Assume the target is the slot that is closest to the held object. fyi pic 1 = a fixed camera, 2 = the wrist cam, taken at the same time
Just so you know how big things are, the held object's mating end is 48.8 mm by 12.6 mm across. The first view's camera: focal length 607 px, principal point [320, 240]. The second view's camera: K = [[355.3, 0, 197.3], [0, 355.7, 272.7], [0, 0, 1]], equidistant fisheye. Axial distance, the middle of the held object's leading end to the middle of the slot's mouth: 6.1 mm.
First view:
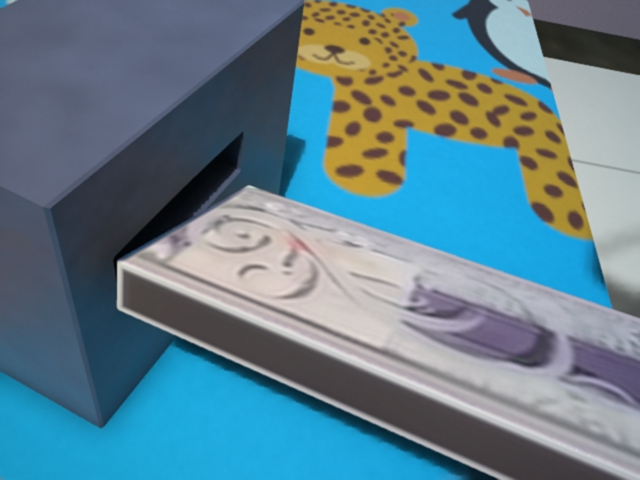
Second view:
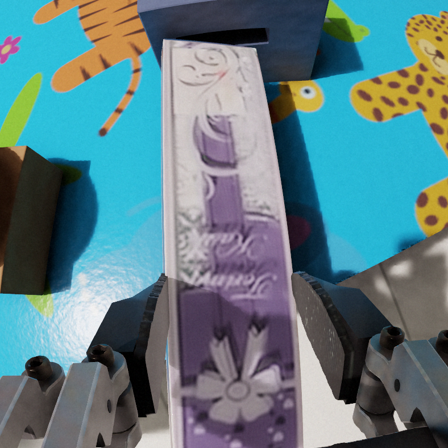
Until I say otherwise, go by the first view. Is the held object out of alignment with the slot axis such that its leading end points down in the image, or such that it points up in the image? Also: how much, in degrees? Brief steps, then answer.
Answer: Leading end at [190, 238]
50 mm back along its center line: [399, 319]
If it were straight, that would be at [394, 336]
The difference has a component of 17.9 px up in the image
At about 4.92 px/mm, that's 17.9 / 4.92 = 3.6 mm
Its tail end leans asin(3.6 / 50) = 4° that way, so its leading end points down in the image
So: Down, 4°
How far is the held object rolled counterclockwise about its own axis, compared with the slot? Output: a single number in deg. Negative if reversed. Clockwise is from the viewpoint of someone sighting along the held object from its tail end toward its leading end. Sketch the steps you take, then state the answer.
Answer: Across its leading end, its midline runs from [188, 261] to [192, 215]
Matched to the slot, that would run from [193, 257] to [187, 219]
So it's rolled about 18° clockwise
So: -18
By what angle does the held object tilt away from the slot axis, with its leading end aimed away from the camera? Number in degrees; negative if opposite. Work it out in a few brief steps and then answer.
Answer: If it were straight, the held object would be seen about 68° from end-on
It's seen about 61° from end-on
Its tail end leans 68 - 61 = 7° closer to the camera, so its leading end points farther from the camera
So: 7
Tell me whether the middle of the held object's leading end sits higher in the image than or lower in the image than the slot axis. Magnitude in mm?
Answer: Lower, 6.0 mm
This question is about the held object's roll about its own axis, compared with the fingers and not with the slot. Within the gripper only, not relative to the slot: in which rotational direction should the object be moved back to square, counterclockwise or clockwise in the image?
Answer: Counterclockwise
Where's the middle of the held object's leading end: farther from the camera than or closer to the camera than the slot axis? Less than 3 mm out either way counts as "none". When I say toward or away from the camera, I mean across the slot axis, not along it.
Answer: Closer
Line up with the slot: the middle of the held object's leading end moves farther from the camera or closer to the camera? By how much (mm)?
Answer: Farther, 4.6 mm
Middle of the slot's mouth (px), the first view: [186, 208]
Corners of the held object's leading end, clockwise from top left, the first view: [115, 258], [248, 183], [243, 224], [115, 310]
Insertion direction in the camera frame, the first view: [-0.89, -0.41, 0.20]
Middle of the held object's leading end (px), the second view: [208, 49]
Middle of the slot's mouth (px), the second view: [221, 39]
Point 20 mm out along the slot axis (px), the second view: [226, 67]
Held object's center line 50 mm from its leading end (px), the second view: [216, 121]
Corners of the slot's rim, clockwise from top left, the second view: [172, 37], [269, 27], [268, 44], [177, 54]
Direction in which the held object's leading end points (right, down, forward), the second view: [-0.05, -0.98, 0.22]
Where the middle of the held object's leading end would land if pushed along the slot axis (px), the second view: [207, 41]
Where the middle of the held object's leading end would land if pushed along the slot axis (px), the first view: [167, 227]
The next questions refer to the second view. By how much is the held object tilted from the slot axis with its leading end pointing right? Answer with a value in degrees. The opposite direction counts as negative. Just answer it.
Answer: 1
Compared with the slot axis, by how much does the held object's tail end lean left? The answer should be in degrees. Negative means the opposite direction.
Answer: 1
